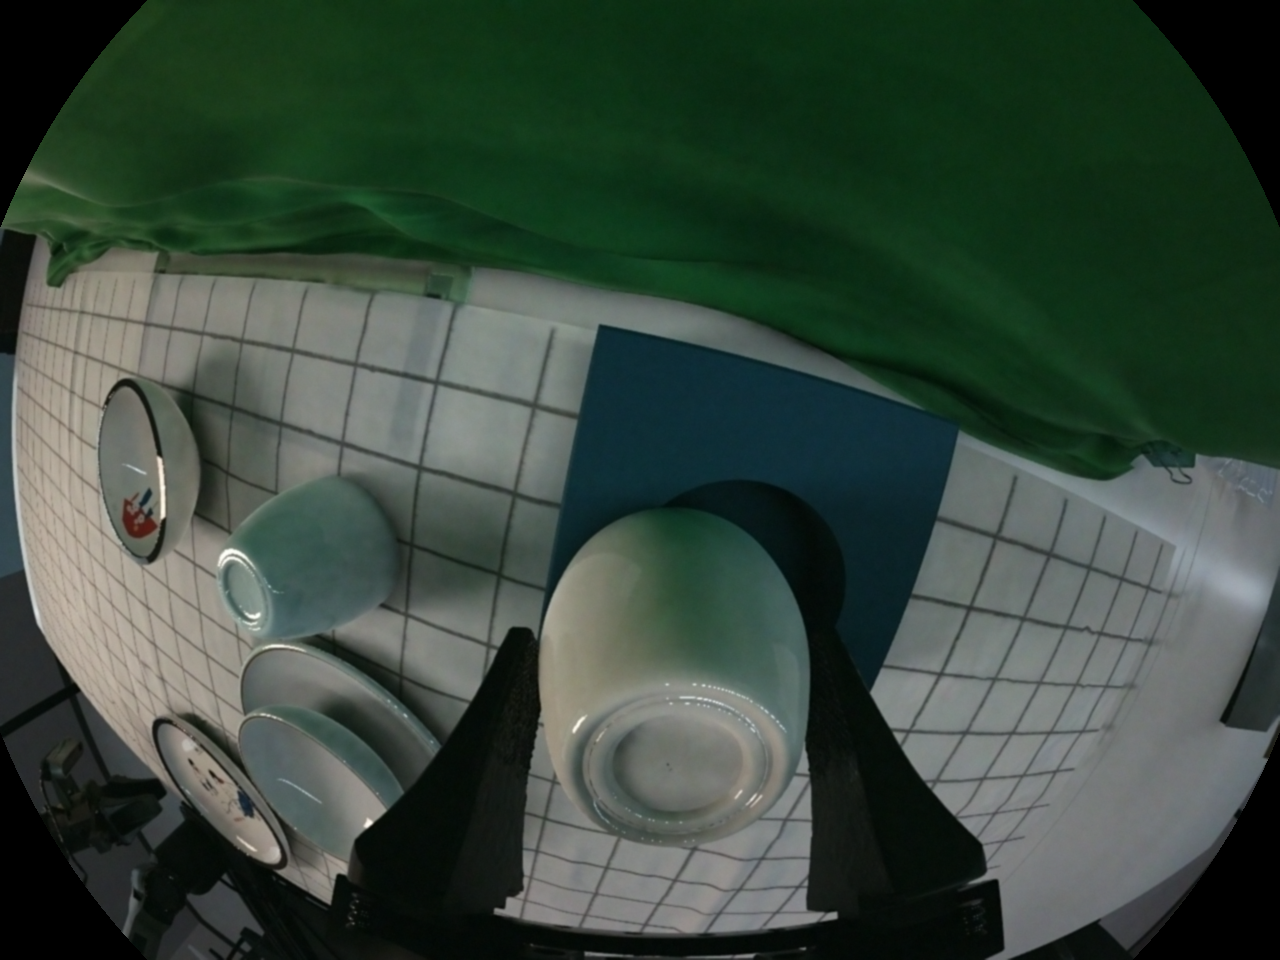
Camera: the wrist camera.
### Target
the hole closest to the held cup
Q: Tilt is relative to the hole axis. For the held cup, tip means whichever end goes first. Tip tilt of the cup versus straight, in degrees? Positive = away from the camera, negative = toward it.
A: +4°
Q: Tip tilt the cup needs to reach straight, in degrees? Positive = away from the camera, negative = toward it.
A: -4°
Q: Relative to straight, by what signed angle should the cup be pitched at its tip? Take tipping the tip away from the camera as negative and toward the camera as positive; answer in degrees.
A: +4°
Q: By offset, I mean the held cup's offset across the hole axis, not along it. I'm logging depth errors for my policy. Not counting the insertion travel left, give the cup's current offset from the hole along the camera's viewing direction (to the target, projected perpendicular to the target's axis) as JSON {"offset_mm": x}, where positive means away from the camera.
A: {"offset_mm": 3.7}
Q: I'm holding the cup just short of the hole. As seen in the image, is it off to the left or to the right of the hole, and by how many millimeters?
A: To the left, 21.4 mm
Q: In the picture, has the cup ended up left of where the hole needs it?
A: Yes
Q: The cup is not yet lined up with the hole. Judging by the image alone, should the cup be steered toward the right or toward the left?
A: Toward the right
